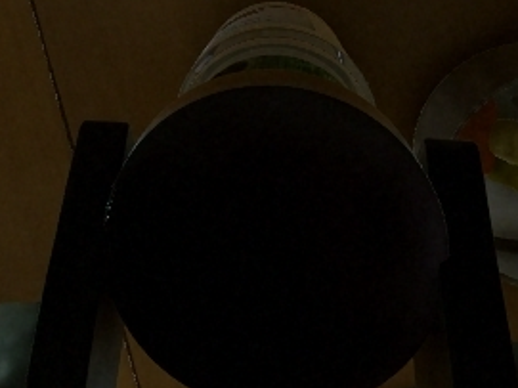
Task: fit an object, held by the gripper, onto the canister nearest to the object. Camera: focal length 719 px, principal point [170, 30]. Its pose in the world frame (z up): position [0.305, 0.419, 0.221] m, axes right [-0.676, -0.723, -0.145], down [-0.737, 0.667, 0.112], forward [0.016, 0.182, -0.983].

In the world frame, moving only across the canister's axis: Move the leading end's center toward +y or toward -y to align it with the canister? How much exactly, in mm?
-y, 1.5 mm
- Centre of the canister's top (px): [273, 144]
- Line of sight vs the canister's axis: 15 degrees
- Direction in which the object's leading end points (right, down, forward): [0.14, -0.13, 0.98]
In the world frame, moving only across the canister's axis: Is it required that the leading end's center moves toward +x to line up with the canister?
Yes
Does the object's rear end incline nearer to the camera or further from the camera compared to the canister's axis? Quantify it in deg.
Further, 1 degree
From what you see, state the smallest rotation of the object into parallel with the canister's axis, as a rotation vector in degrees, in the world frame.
[1, 1, 0]
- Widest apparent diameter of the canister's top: 207 px
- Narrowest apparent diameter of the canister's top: 195 px
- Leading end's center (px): [270, 220]
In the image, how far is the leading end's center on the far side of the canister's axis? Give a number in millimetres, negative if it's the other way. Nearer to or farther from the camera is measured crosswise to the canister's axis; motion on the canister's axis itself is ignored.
+1.9
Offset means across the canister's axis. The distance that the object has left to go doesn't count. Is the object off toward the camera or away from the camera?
away from the camera
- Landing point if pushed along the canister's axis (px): [271, 154]
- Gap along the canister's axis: 33.6 mm
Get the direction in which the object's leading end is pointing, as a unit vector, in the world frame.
[0.01, -0.01, -1.00]
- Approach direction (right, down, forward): [0.14, -0.11, 0.98]
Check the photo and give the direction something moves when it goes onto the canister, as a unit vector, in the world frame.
[0.00, 0.00, -1.00]
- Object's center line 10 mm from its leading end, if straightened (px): [269, 248]
